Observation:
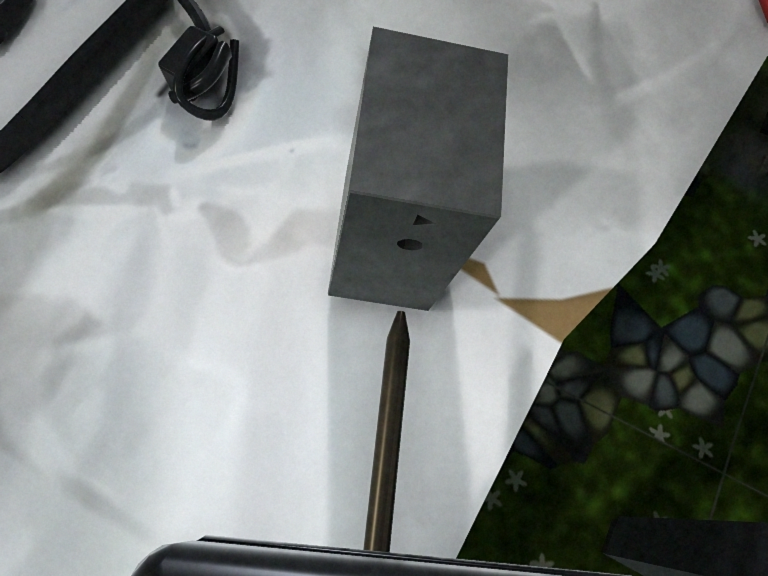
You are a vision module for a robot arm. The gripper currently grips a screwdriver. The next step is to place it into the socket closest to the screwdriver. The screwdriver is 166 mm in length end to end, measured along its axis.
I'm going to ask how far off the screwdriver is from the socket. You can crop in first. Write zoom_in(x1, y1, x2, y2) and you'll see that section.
zoom_in(270, 160, 550, 440)
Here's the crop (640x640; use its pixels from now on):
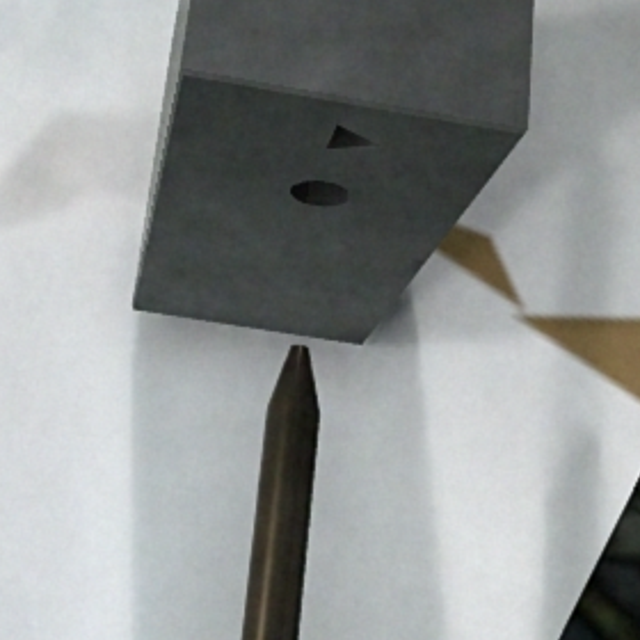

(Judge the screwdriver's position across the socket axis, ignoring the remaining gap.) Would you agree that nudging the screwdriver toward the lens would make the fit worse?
No

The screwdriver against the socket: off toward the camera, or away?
away

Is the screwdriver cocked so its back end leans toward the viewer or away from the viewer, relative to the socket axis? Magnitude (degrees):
3° away

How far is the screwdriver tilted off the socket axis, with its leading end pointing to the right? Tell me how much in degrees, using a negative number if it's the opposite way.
0

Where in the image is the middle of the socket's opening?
(320, 193)

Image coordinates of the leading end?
(299, 347)

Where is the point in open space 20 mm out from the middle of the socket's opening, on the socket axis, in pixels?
(302, 369)

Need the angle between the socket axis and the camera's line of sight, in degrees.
65

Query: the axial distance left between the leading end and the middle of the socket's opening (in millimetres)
16.9

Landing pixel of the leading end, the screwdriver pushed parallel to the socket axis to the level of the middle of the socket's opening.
(314, 201)
